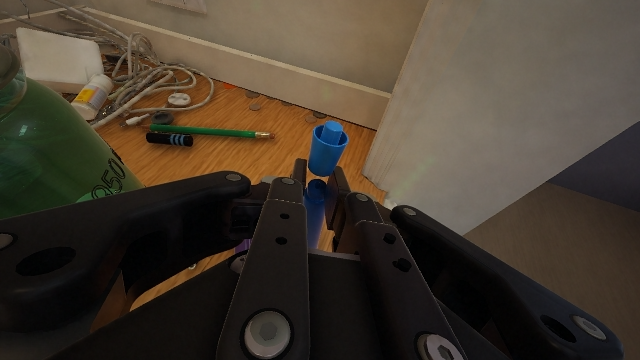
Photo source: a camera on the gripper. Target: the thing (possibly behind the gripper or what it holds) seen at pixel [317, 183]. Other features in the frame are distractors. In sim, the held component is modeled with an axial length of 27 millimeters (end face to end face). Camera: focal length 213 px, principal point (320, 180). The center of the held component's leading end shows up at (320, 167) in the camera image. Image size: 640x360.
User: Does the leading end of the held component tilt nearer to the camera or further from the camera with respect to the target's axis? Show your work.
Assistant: If it were straight, the held component would be seen about 42° from end-on
It's seen about 49° from end-on
Its tail end leans 49 - 42 = 7° further from the camera, so its leading end points nearer to the camera
Answer: Nearer
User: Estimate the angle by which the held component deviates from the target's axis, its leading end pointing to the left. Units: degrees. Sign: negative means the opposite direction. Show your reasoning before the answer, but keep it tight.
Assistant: Leading end at (320, 167)
20 mm back along its center line: (329, 138)
If it were straight, that would be at (324, 140)
The difference has a component of 4.9 px to the right
At about 2.06 px/mm, that's 4.9 / 2.06 = 2.4 mm
Its tail end leans asin(2.4 / 20) = 7° that way, so its leading end points to the left
Answer: +7
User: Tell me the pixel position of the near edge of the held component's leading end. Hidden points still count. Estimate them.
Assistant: (319, 176)
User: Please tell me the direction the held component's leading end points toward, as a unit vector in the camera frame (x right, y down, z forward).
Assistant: [-0.23, 0.68, 0.69]
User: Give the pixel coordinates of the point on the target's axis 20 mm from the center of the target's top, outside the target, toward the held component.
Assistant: (321, 160)
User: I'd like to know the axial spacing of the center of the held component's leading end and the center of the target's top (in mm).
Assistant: 14.3 mm
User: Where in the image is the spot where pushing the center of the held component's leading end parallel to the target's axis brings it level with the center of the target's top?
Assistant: (317, 183)
